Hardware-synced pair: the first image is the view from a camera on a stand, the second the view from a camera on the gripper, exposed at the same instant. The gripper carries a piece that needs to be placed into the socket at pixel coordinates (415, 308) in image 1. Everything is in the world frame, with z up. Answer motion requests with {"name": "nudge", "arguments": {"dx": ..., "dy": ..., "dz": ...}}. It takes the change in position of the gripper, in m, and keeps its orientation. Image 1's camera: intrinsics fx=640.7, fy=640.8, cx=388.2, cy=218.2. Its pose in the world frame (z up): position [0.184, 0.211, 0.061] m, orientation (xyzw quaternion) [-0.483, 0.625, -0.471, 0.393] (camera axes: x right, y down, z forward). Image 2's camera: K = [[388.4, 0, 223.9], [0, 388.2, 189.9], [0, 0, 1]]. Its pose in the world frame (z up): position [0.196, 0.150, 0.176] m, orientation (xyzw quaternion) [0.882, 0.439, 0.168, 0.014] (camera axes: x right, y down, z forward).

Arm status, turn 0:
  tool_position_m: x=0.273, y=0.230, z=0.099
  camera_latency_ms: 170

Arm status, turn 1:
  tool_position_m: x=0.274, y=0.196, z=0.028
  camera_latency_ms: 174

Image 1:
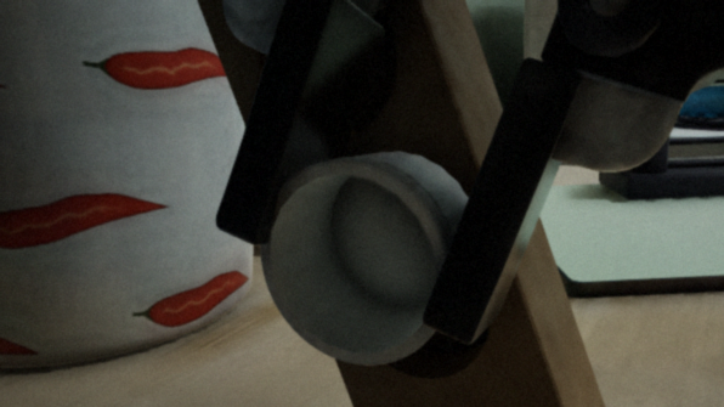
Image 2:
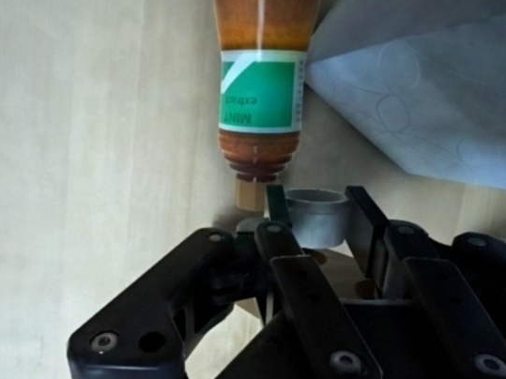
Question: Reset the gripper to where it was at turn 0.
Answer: {"name": "nudge", "arguments": {"dx": -0.001, "dy": 0.034, "dz": 0.071}}

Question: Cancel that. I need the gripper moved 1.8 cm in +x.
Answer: {"name": "nudge", "arguments": {"dx": 0.018, "dy": 0.000, "dz": 0.000}}
